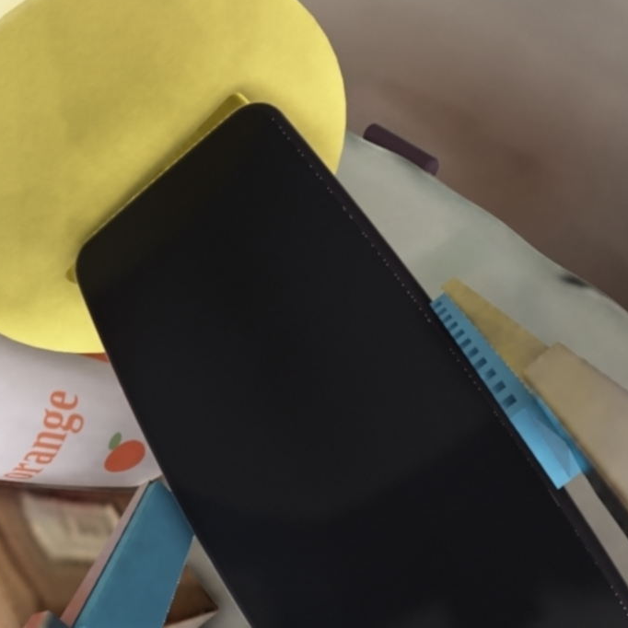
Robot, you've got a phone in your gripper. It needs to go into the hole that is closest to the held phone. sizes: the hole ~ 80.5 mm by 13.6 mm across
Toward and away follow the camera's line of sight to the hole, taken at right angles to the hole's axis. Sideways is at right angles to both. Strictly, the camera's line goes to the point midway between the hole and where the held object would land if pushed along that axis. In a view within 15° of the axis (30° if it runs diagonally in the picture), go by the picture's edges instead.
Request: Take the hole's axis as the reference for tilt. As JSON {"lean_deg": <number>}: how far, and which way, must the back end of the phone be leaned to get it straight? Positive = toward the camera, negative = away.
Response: {"lean_deg": 14}

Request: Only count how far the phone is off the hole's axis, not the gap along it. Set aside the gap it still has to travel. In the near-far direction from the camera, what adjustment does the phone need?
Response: Move it farther from the camera.
